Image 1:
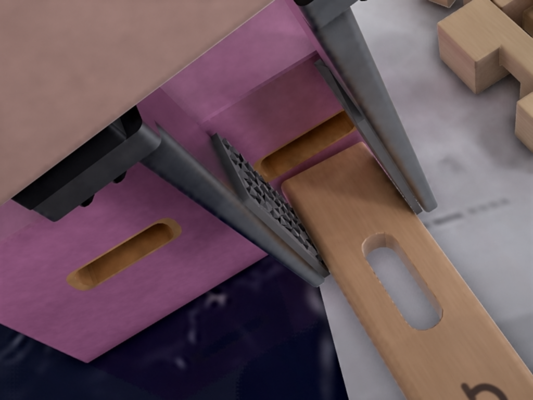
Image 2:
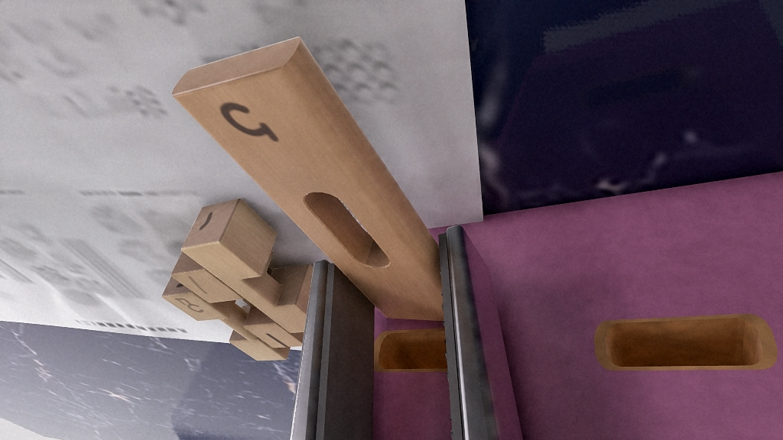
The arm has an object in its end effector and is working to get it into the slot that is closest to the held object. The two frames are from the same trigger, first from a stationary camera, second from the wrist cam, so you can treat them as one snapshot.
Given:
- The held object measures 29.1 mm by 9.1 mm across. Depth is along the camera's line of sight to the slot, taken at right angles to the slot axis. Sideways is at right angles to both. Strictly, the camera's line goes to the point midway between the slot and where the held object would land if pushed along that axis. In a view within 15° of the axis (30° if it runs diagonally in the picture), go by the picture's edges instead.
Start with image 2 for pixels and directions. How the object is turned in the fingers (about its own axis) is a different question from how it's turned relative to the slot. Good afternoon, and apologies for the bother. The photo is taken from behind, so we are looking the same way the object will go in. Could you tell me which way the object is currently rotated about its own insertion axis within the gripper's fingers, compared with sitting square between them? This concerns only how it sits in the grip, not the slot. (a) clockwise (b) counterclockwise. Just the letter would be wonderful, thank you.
a
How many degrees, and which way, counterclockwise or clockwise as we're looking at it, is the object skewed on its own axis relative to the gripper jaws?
14 degrees clockwise
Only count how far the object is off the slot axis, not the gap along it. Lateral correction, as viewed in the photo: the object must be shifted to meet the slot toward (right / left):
Left
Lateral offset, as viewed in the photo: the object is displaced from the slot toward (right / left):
Right
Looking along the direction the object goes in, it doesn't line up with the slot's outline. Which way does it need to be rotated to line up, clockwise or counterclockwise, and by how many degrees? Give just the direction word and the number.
counterclockwise 6
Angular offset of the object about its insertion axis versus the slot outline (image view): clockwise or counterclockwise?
clockwise
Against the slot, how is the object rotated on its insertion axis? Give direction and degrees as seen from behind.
Clockwise 6°
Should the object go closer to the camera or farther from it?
Closer
